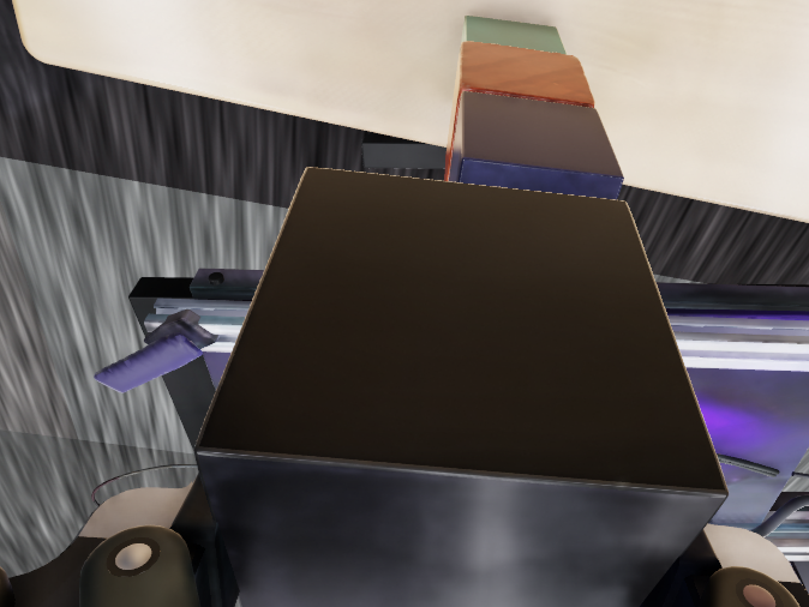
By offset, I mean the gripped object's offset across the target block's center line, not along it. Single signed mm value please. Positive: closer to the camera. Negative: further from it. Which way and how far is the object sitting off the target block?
19.3
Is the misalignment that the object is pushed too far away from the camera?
No
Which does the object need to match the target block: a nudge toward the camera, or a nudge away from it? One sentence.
It needs a nudge away from the camera.
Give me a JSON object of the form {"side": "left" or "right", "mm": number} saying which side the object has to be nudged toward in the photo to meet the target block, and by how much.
{"side": "right", "mm": 21.7}
